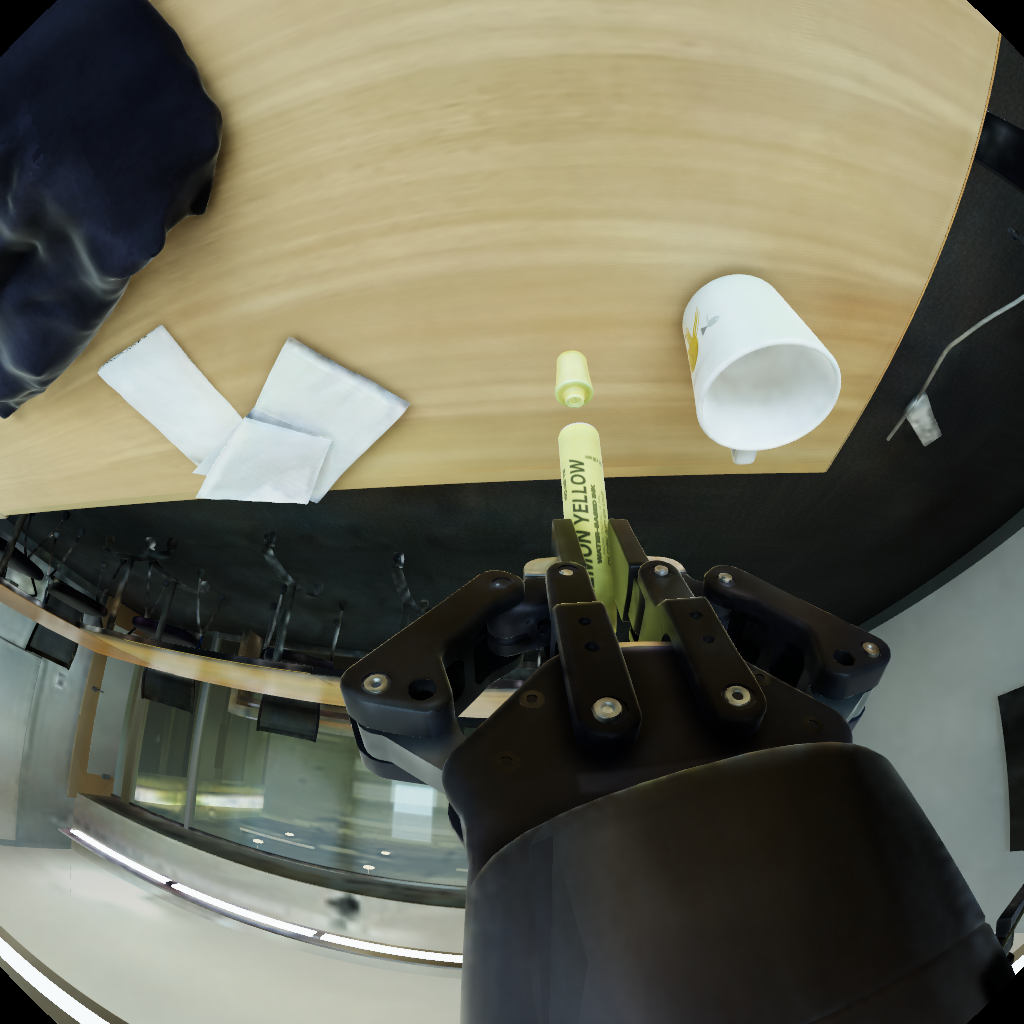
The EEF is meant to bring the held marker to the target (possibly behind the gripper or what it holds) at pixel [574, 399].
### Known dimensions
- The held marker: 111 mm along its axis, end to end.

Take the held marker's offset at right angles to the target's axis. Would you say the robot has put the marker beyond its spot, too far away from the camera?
Yes
